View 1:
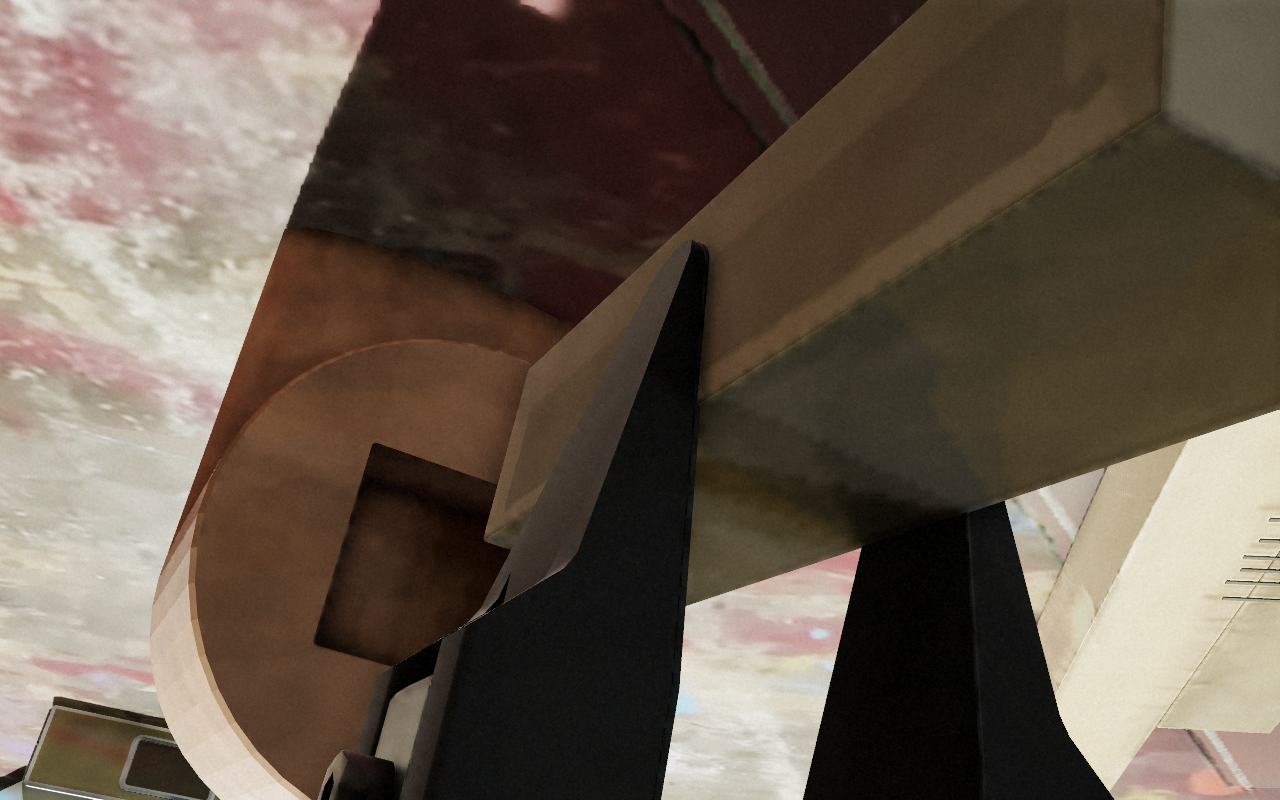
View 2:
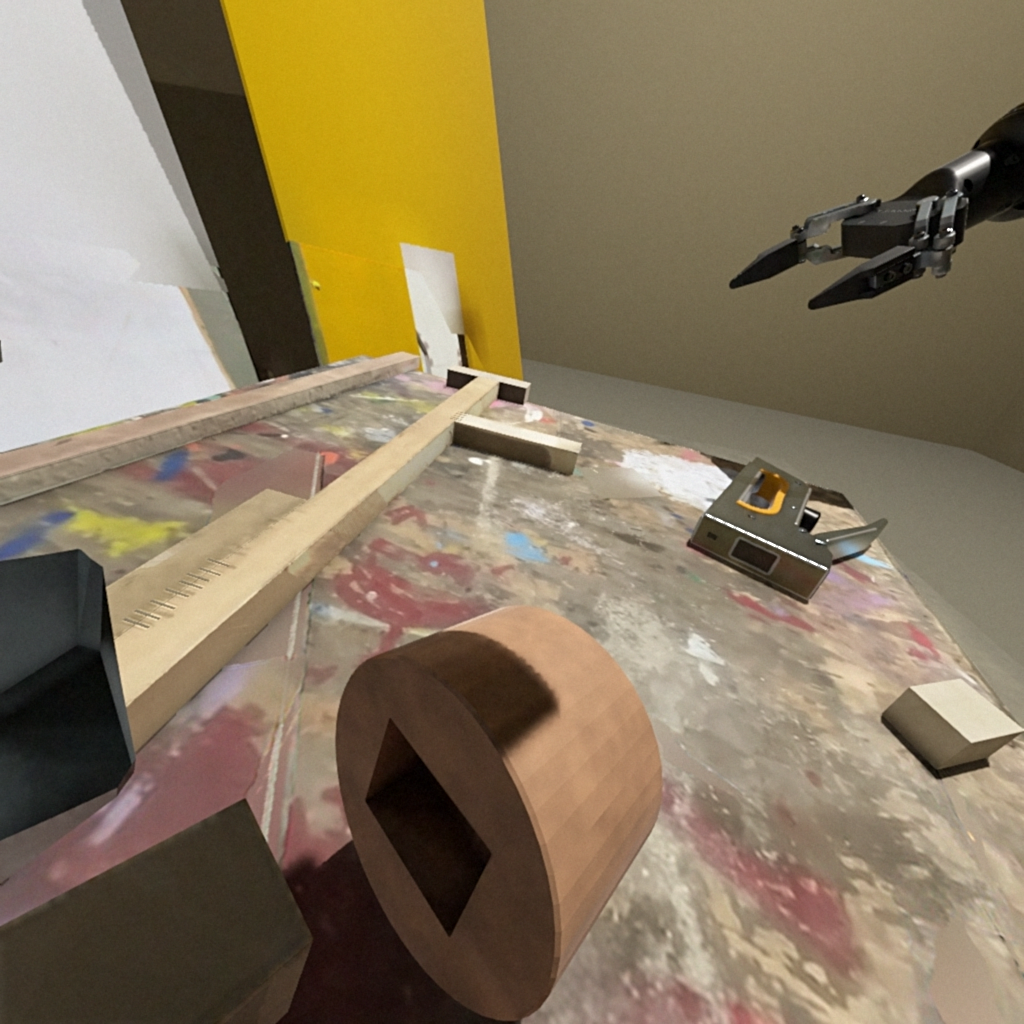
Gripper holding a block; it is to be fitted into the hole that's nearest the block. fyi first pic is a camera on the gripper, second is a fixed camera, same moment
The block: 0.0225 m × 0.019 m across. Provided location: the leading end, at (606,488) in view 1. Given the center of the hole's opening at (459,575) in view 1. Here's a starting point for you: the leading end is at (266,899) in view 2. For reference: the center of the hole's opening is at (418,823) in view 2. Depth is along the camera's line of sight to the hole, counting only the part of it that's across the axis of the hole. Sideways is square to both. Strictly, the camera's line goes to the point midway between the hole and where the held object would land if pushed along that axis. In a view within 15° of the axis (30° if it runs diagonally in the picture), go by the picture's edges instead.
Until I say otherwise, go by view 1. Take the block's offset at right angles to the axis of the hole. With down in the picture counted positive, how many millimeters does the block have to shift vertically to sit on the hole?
5.7 mm
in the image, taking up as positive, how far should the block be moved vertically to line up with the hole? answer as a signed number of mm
-5.7 mm
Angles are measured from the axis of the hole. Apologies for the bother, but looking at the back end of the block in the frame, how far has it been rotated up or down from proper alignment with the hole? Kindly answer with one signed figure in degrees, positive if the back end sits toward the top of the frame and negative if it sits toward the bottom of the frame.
-2°
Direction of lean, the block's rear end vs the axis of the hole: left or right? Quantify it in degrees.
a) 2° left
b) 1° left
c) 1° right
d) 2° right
a
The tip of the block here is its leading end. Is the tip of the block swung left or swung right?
It's swung right.
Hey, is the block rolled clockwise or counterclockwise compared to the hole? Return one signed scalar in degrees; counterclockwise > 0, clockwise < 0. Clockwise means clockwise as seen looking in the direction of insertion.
-1
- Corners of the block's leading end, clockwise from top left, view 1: (528,368), (717,440), (684,608), (481,541)
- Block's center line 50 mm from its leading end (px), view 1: (896,317)
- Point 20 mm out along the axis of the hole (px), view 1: (525,533)
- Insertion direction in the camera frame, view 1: [-0.45, 0.33, 0.83]
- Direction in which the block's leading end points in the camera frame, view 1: [-0.42, 0.29, 0.86]
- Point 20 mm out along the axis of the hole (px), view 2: (299,915)
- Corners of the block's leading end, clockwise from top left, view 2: (246,796), (314,939), (288,1011), (230,869)
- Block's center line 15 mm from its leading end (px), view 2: (136,992)
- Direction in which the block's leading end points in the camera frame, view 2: [0.61, -0.06, 0.79]
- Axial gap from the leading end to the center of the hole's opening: 20.8 mm
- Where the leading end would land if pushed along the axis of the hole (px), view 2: (387,813)
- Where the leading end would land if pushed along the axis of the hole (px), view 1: (530,535)
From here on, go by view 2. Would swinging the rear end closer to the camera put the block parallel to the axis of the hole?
No
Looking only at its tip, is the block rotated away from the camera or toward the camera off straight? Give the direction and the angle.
Away from the camera, 3°
